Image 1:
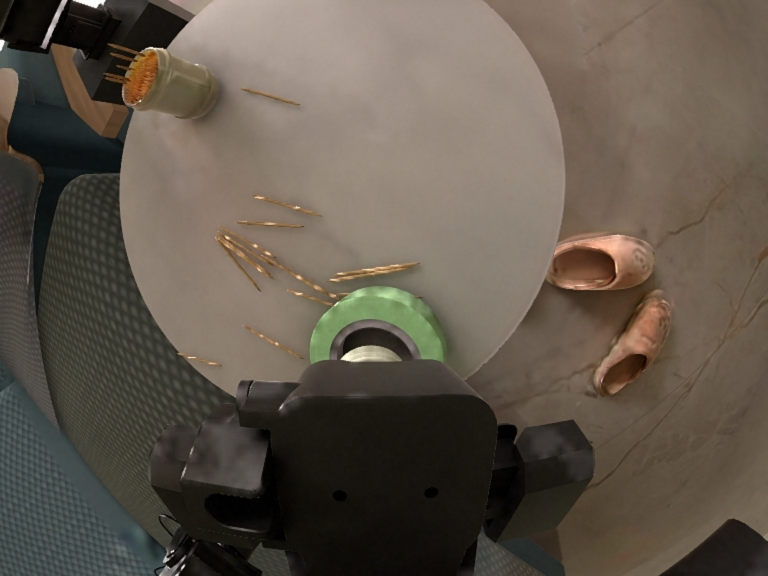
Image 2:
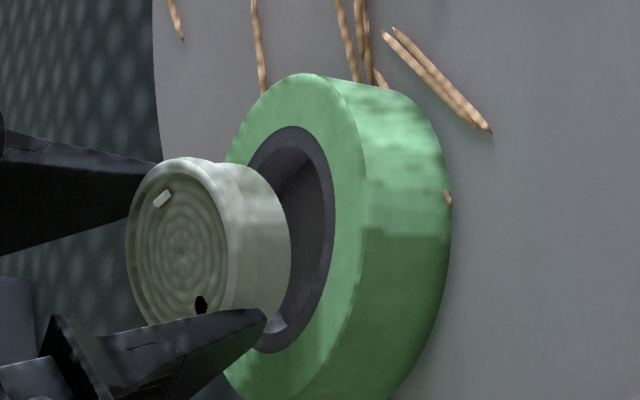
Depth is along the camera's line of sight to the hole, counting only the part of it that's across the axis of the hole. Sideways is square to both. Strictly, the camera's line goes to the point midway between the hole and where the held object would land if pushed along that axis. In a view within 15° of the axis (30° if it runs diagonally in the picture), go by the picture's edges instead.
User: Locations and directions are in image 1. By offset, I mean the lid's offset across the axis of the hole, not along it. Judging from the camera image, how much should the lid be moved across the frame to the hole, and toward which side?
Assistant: 2.2 mm toward the left
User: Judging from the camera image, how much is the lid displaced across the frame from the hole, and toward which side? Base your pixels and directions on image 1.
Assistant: 2.2 mm toward the right
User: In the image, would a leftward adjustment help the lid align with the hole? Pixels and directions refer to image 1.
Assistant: Yes
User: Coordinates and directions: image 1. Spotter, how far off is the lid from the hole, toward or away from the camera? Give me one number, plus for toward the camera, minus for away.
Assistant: -4.8 mm
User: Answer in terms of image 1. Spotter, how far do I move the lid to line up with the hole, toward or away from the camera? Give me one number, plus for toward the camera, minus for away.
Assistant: +4.8 mm
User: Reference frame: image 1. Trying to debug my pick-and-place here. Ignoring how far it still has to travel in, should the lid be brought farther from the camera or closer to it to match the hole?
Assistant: Closer
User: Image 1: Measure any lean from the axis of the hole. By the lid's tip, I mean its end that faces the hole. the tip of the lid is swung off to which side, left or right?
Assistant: left
